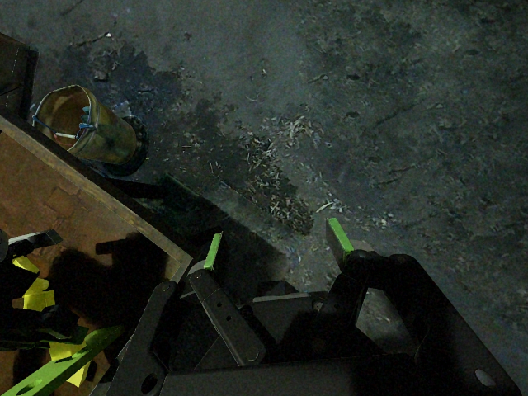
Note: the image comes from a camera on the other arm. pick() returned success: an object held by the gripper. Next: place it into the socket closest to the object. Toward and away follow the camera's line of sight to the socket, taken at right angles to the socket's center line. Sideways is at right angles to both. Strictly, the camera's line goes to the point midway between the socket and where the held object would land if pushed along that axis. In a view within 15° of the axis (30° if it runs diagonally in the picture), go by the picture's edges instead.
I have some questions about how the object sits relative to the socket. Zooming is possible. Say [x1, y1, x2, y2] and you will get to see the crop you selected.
[20, 296, 120, 396]
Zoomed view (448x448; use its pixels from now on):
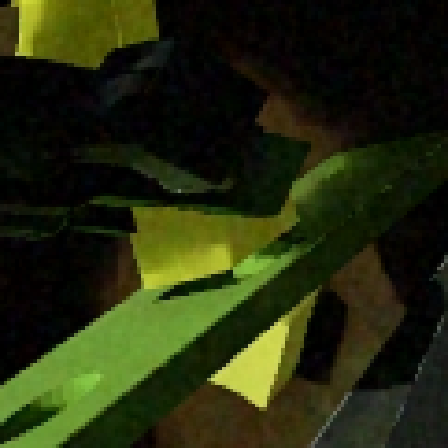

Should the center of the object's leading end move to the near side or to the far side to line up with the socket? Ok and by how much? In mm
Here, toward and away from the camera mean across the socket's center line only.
Can't tell exactly from this view: somewhere between 6.0 mm to the far side and 23.0 mm to the far side. A closer look or another angle would help.

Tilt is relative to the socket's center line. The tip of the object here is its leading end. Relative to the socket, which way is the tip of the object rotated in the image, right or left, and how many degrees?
Right, 3 degrees

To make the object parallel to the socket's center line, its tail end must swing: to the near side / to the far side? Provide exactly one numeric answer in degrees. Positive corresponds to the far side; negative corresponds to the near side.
0

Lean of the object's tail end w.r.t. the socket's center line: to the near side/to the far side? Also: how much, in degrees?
0 degrees
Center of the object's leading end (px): (226, 255)
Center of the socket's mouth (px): (234, 267)
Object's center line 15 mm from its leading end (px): (214, 216)
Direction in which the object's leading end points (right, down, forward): [0.27, 0.96, 0.00]
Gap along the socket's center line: 8.5 mm
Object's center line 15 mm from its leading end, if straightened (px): (218, 214)
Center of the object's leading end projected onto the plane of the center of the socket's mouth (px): (230, 279)
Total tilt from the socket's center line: 3 degrees
